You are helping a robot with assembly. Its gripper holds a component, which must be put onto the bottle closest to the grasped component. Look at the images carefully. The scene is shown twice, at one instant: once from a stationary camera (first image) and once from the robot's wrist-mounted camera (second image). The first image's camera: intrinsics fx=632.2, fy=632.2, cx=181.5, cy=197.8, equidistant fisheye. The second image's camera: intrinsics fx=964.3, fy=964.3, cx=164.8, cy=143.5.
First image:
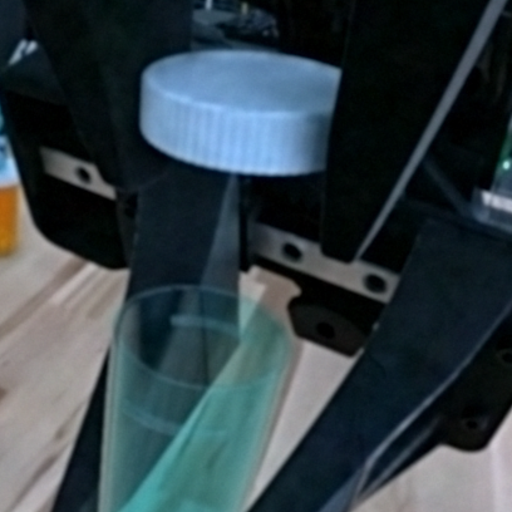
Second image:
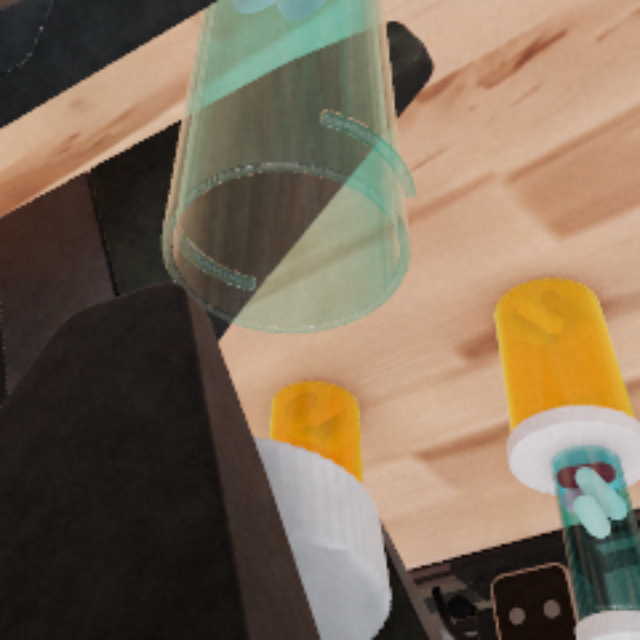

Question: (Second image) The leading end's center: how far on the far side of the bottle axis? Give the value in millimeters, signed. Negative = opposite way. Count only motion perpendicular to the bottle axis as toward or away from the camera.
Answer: 4.5
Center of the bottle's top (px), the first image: (203, 330)
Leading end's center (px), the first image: (251, 129)
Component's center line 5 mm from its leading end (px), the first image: (255, 89)
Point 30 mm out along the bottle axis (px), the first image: (246, 98)
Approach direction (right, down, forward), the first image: [-0.14, 0.91, 0.39]
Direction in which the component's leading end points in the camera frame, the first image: [-0.04, 0.89, 0.45]
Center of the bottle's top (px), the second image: (283, 257)
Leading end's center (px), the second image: (204, 528)
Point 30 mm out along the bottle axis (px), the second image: (269, 575)
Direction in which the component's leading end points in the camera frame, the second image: [0.01, -0.64, 0.77]
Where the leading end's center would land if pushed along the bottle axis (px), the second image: (229, 285)
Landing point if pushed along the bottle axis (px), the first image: (218, 305)
